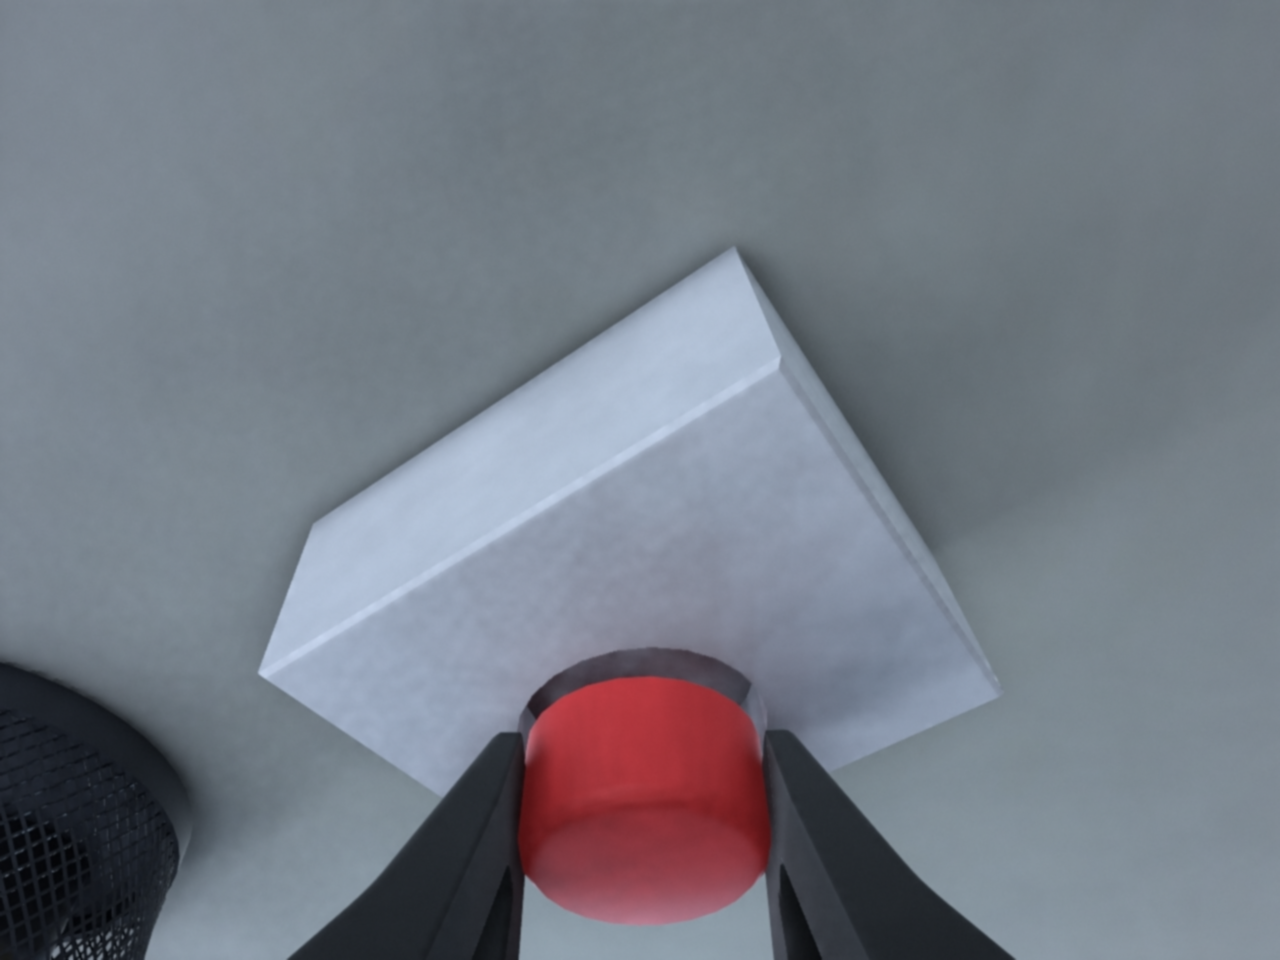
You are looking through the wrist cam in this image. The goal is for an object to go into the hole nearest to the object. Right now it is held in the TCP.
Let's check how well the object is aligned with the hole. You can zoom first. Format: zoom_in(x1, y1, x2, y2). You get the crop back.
zoom_in(410, 520, 850, 960)
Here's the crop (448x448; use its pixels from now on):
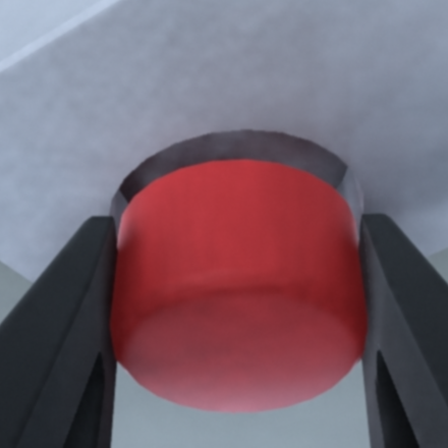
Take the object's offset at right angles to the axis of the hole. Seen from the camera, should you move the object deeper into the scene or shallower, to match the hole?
Deeper
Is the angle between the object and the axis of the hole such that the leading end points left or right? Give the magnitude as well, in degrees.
Right, 4°
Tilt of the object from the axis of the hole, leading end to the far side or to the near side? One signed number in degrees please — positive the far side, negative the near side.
-1
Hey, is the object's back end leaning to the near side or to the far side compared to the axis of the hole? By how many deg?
Far side, 1°
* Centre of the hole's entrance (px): (237, 218)
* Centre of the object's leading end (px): (237, 236)
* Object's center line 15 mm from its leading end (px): (239, 349)
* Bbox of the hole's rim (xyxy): [107, 129, 363, 294]
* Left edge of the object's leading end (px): (119, 241)
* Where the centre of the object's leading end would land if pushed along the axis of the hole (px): (235, 215)
